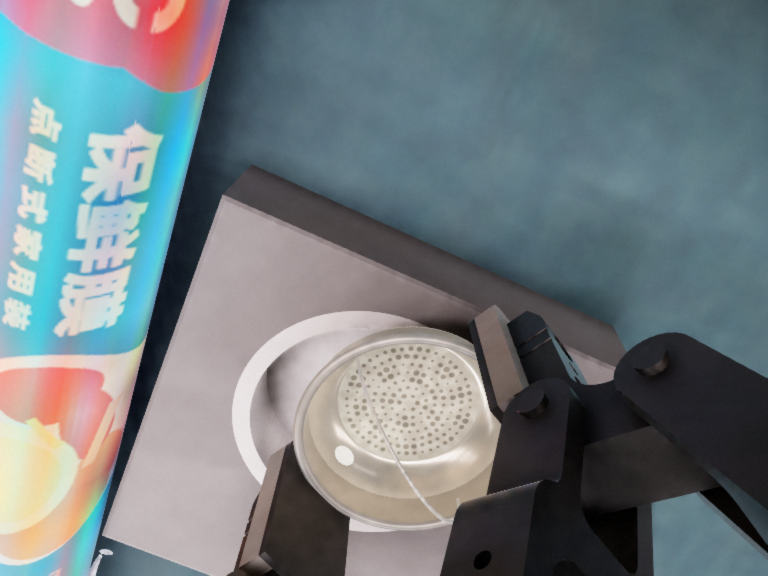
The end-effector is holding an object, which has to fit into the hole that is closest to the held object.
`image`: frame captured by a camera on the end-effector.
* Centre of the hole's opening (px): [364, 430]
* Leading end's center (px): [408, 402]
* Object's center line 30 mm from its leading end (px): [414, 486]
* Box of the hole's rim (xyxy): [250, 328, 481, 519]
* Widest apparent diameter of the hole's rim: 232 px
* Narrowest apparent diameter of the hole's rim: 189 px
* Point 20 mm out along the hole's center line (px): [355, 485]
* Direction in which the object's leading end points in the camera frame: [0.00, -0.40, 0.92]
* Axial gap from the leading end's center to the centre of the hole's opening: 1.4 mm
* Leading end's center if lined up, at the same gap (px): [363, 434]
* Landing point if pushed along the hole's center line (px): [409, 398]
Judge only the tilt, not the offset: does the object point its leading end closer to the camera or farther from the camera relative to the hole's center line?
Farther
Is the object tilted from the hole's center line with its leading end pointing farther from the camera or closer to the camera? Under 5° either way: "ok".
ok
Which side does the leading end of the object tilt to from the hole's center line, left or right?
Left
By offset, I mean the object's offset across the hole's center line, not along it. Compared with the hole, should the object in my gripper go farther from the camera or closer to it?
It should go farther from the camera.
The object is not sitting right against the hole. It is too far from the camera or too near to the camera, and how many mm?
Too near to the camera, by 10.8 mm.
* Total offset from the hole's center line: 14.7 mm
